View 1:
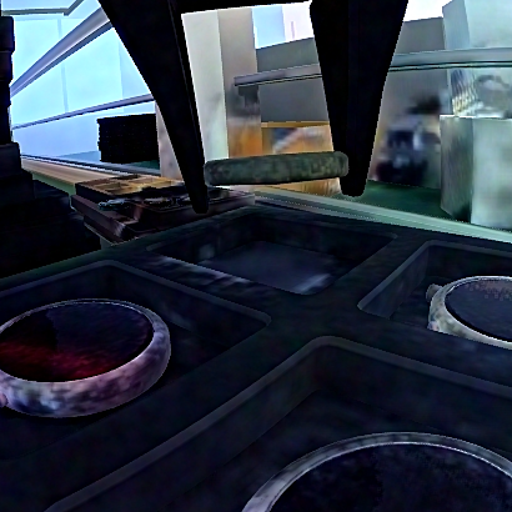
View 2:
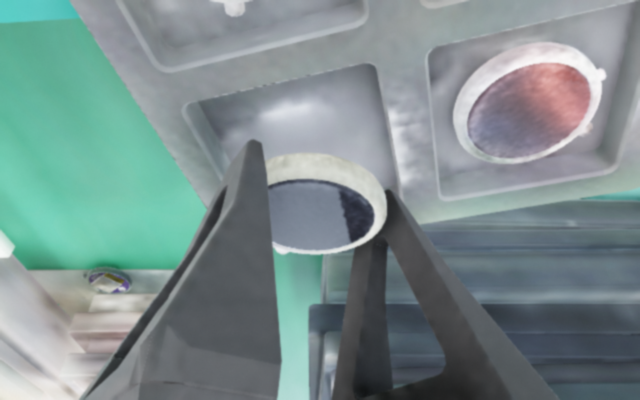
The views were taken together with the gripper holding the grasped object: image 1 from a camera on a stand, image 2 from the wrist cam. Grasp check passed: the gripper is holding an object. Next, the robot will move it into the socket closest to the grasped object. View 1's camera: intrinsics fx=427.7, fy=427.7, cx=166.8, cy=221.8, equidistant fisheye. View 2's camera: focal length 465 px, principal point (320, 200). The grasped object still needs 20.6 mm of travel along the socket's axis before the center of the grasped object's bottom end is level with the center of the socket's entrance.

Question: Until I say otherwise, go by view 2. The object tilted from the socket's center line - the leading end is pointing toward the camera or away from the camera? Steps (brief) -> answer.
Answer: If it were straight, the object would be seen about 47° from end-on
It's seen about 54° from end-on
Its back end leans 54 - 47 = 7° away from the camera, so its leading end points toward the camera
Final answer: Toward

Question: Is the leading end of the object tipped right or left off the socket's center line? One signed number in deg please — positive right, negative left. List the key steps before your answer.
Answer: Leading end at (311, 197)
10 mm back along its center line: (309, 224)
If it were straight, that would be at (311, 222)
The difference has a component of 1.4 px left
At about 3.4 px/mm, that's 1.4 / 3.4 = 0.4 mm
Its back end leans asin(0.4 / 10) = 2° that way, so its leading end points right
Final answer: +2

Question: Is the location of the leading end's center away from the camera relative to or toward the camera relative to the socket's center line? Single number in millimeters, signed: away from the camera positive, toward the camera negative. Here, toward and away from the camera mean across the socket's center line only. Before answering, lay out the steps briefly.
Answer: View 2: leading end at (311, 197), socket at (303, 162)
View 1: leading end at (276, 182), socket at (275, 241)
Let g be the gap along the axis, d the offset away from view 2's camera, and s the offset to the right in view 2
s ≈ 2.6 mm
In view 2 it looks 10.6 mm out along the axis: 0.68 g + 0.73 d - 0.01 s = 10.6
In view 1 it looks 18.2 mm out along the axis: 0.96 g + 0.23 d - 0.18 s = 18.2
Solving: g = 20.5 mm, d = -4.6 mm
Final answer: -4.6

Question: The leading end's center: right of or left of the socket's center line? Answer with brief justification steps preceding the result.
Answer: Leading end at (311, 197), socket at (303, 162)
Gap along the axis ≈ 20.6 mm
Pushed straight in, it lands at (311, 152)
Its miss has a component of 7.6 px right
Scale that way ≈ 2.93 px/mm
Offset = 7.6 / 2.93 = 2.6 mm
Final answer: Right
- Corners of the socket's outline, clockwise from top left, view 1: (141, 248), (255, 212), (399, 234), (310, 296)
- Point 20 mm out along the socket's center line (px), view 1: (273, 182)
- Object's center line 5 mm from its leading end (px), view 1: (275, 166)
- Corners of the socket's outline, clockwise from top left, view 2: (178, 105), (377, 60), (404, 208), (253, 233)
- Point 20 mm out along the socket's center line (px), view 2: (302, 205)
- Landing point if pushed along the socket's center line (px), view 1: (277, 246)

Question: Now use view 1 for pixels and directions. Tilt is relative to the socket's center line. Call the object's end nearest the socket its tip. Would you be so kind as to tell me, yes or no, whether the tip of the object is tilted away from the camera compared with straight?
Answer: No
